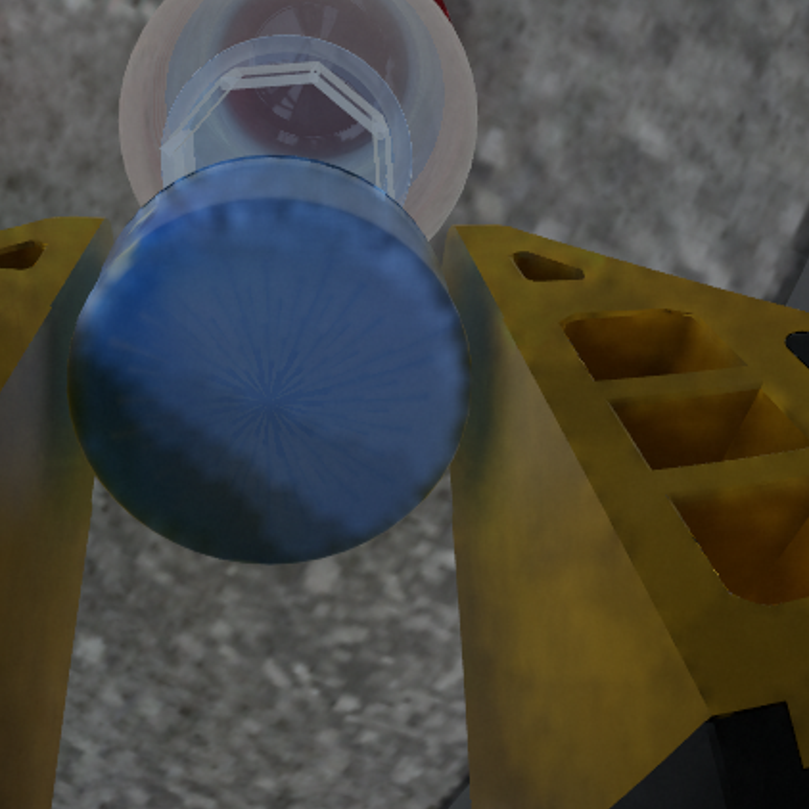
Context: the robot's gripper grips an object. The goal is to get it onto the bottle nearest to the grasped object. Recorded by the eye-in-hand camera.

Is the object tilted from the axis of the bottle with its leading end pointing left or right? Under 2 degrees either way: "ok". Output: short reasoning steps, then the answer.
Leading end at (271, 322)
10 mm back along its center line: (270, 360)
If it were straight, that would be at (264, 359)
The difference has a component of 6.2 px right
At about 12.14 px/mm, that's 6.2 / 12.14 = 0.5 mm
Its rear end leans asin(0.5 / 10) = 3° that way, so its leading end points left
=> left
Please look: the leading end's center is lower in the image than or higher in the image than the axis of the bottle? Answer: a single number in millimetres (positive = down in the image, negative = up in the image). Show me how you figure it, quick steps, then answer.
Leading end at (271, 322), bottle at (277, 188)
Gap along the axis ≈ 18.1 mm
Pushed straight on, it lands at (282, 272)
Its miss has a component of 84.1 px down in the image
Scale that way ≈ 8.88 px/mm
Offset = 84.1 / 8.88 = 9.5 mm
=> 9.5
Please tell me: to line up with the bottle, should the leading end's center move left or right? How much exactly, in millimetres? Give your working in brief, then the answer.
Leading end at (271, 322), bottle at (277, 188)
Gap along the axis ≈ 18.1 mm
Pushed straight on, it lands at (282, 272)
Its miss has a component of 5.2 px right
Scale that way ≈ 9.22 px/mm
Offset = 5.2 / 9.22 = 0.6 mm
=> left, 0.6 mm
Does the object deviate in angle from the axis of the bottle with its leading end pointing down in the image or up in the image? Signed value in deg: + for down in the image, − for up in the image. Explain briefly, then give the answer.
Leading end at (271, 322)
10 mm back along its center line: (270, 360)
If it were straight, that would be at (264, 359)
The difference has a component of 1.1 px down in the image
At about 11.1 px/mm, that's 1.1 / 11.1 = 0.1 mm
Its rear end leans asin(0.1 / 10) = 1° that way, so its leading end points up in the image
=> -1
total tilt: 3 degrees
